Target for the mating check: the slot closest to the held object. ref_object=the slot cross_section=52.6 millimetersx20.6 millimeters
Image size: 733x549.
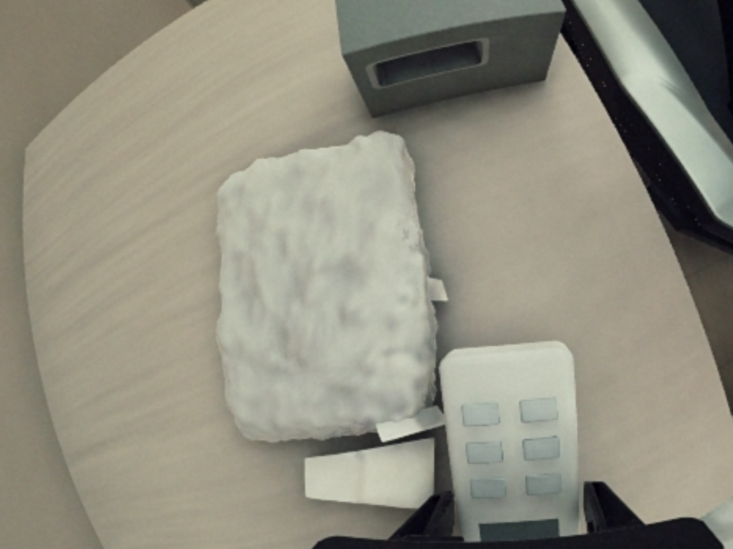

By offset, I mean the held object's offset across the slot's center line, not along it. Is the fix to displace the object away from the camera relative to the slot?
Yes
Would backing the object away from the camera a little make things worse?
No
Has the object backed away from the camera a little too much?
No
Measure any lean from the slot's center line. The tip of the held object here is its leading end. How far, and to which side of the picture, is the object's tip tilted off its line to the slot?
10° to the right
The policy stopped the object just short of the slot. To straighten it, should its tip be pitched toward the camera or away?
Its tip should be pitched away from the camera.
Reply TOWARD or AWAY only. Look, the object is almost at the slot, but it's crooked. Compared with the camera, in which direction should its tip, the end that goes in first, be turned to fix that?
AWAY
